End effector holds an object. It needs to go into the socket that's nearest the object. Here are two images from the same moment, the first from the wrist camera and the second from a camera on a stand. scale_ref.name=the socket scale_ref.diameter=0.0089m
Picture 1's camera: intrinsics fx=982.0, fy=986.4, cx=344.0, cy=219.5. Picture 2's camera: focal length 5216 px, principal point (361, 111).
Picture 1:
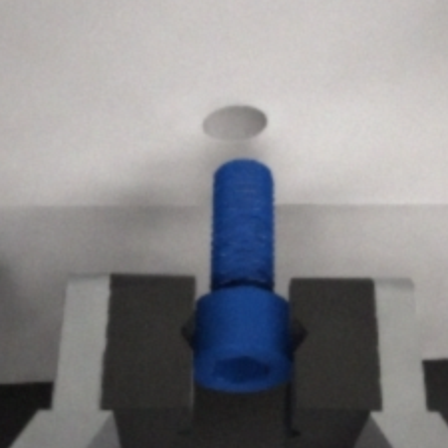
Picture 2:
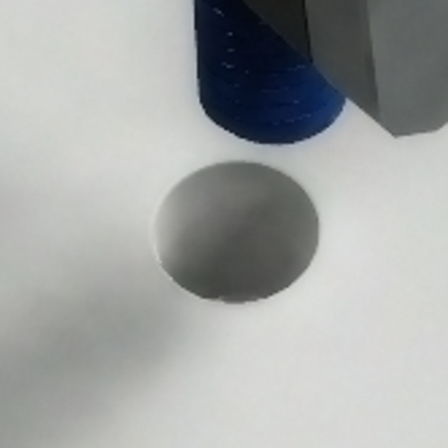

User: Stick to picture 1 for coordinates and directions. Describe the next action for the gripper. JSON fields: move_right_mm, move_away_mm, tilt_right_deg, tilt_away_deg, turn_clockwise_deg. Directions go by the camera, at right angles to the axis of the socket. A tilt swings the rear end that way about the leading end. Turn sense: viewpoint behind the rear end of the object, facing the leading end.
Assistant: {"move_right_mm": -0.3, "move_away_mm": 3.0, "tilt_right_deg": 7, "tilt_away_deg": 6, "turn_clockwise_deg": 0}

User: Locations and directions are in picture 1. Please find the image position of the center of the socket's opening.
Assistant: (235, 125)

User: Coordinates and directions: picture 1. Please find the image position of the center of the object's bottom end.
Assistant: (243, 177)

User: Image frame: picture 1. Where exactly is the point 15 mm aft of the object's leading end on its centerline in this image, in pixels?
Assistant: (242, 274)

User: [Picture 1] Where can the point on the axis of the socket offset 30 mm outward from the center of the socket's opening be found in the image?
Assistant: (260, 321)

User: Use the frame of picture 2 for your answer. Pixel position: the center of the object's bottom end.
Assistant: (273, 94)

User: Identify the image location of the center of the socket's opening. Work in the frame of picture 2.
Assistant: (235, 230)

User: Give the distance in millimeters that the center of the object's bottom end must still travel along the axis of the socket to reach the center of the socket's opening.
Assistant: 10.4 mm

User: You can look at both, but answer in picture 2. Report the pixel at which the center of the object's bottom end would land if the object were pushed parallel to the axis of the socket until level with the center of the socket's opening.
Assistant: (277, 200)

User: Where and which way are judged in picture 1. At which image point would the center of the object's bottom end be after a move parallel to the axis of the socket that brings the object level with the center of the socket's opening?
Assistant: (235, 113)
